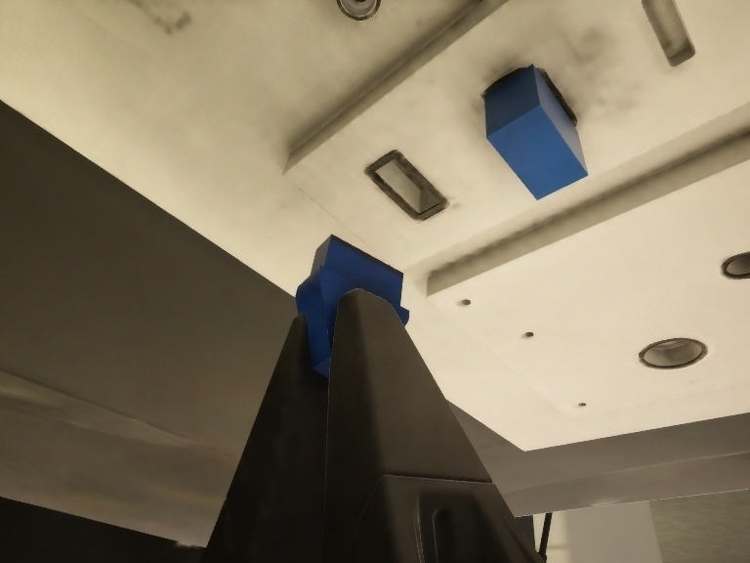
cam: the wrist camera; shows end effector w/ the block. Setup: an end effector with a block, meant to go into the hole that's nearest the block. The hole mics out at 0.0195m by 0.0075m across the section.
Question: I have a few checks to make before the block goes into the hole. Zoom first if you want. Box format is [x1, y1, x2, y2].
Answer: [240, 40, 570, 370]
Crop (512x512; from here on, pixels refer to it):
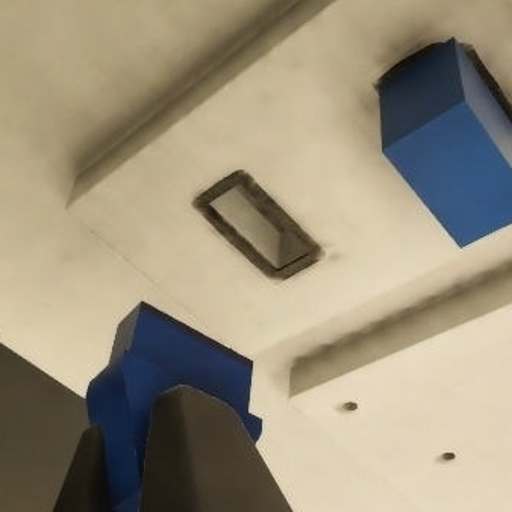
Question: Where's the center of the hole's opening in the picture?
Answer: (259, 230)
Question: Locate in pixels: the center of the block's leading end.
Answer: (186, 343)
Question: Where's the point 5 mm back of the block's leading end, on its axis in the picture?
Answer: (181, 371)
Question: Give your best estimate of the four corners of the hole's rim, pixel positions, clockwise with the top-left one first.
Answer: (206, 204), (239, 182), (310, 254), (277, 272)
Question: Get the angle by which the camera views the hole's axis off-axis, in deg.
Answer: 40 degrees
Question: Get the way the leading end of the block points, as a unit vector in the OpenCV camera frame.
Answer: [0.11, -0.79, 0.61]
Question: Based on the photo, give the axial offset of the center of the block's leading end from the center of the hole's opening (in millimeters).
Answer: 35.1 mm
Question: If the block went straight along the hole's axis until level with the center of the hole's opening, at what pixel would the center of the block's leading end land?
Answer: (214, 185)
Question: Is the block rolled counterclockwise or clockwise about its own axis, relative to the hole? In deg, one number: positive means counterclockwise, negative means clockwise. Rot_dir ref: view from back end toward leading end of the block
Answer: +12
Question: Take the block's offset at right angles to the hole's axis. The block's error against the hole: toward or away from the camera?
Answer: Toward
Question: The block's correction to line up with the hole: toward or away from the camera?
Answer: Away
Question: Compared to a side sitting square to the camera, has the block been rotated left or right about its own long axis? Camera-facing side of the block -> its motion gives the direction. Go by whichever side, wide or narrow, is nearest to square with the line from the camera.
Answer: right
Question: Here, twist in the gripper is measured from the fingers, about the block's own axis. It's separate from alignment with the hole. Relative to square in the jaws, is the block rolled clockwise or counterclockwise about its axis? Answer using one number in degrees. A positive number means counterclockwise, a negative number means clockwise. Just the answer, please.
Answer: +13
